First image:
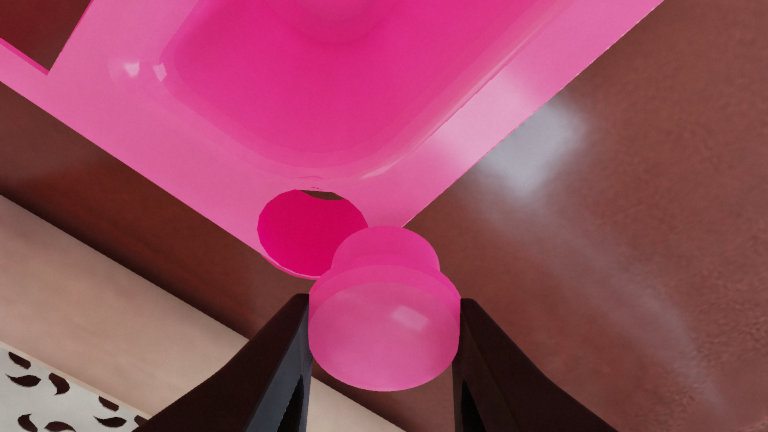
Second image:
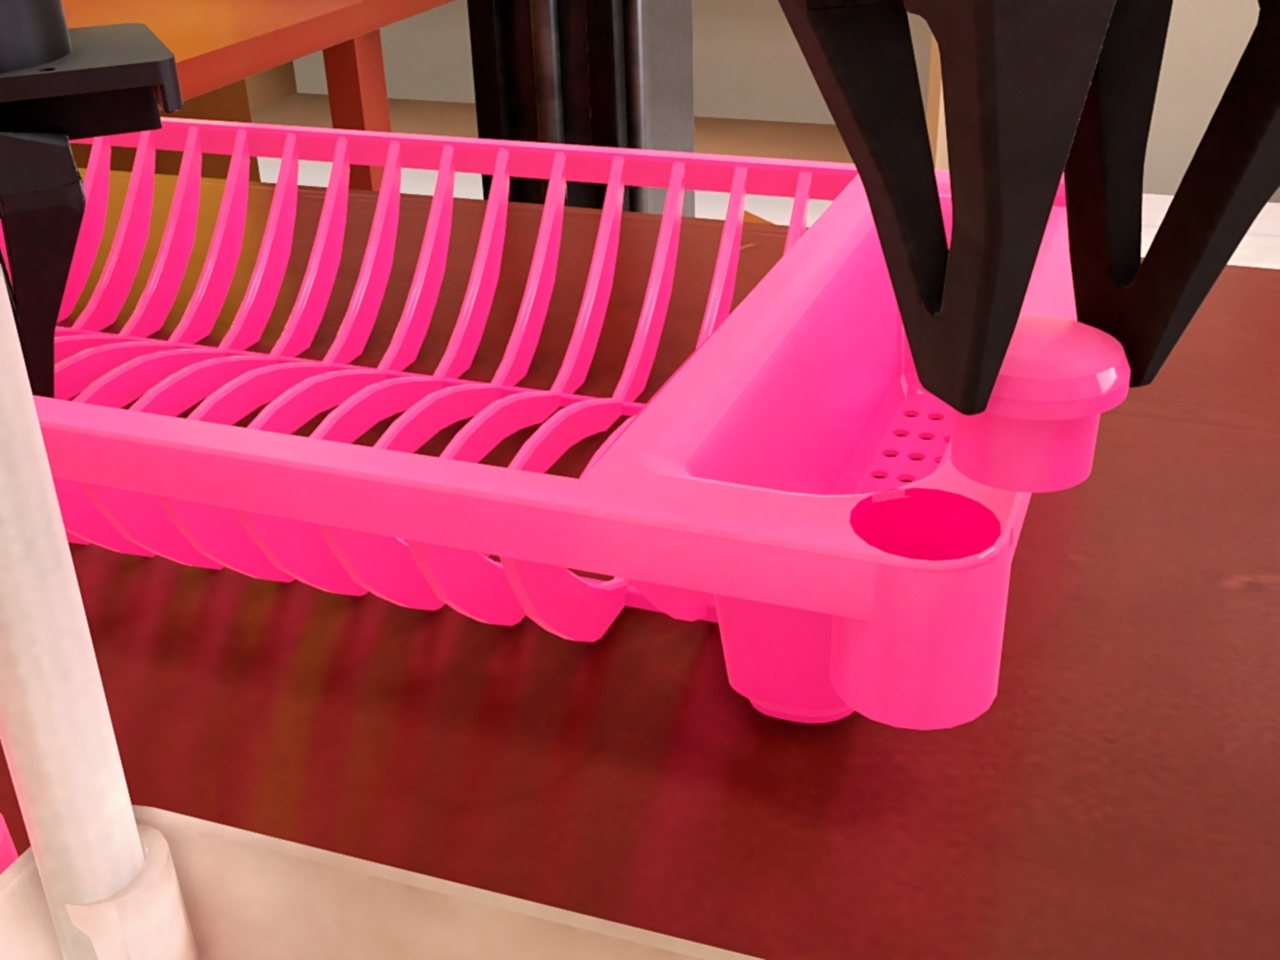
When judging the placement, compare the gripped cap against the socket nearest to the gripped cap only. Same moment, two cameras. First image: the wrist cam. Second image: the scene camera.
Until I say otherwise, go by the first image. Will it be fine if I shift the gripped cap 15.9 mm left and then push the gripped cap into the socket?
Yes. It's already straight, so go ahead.
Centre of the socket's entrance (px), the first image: (313, 233)
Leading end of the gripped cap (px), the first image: (385, 269)
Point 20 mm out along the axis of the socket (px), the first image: (300, 296)
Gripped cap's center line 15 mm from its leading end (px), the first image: (384, 320)
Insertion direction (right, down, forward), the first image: [0.03, -0.57, 0.82]
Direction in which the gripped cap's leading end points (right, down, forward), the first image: [0.02, -0.56, 0.83]
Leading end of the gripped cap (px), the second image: (1020, 461)
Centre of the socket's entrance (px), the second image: (924, 523)
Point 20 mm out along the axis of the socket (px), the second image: (932, 411)
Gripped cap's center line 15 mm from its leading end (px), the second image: (1029, 375)
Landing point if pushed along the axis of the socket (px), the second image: (1014, 510)
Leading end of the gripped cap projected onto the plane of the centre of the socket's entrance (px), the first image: (386, 242)
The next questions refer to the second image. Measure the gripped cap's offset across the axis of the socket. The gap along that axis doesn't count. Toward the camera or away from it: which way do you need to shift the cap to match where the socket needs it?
Toward
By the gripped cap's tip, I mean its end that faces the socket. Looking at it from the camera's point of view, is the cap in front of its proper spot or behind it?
behind
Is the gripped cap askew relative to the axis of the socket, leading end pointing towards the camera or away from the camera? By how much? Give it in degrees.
1° towards
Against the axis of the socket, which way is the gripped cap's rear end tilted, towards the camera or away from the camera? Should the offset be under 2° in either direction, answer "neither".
neither
